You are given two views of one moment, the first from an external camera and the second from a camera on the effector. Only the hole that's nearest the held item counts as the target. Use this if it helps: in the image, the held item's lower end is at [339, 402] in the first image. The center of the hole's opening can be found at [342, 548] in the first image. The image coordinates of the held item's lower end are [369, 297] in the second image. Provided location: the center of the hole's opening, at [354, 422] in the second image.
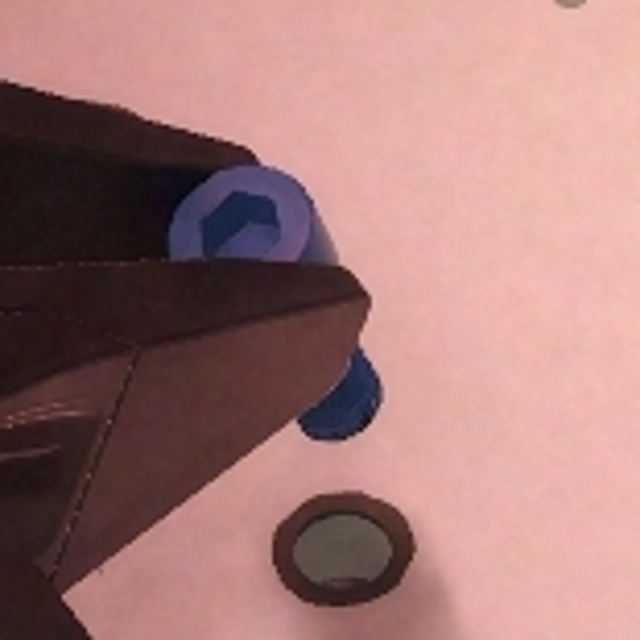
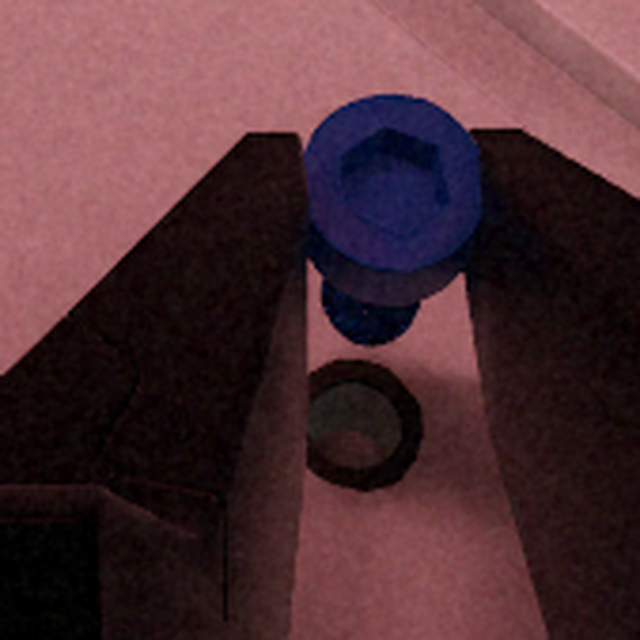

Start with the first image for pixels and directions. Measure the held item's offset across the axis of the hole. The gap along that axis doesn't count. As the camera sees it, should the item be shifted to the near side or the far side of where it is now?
the near side
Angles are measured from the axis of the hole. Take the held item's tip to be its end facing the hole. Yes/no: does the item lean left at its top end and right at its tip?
yes
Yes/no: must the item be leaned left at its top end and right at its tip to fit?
no
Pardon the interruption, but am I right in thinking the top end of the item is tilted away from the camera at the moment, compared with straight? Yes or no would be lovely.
No
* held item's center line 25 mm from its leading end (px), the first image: [250, 250]
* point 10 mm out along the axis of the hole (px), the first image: [339, 479]
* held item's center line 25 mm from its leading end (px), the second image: [391, 196]
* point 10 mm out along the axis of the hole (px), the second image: [364, 365]
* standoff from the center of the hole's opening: 19.9 mm
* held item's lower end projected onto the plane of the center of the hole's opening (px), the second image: [350, 416]
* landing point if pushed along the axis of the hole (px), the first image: [345, 542]
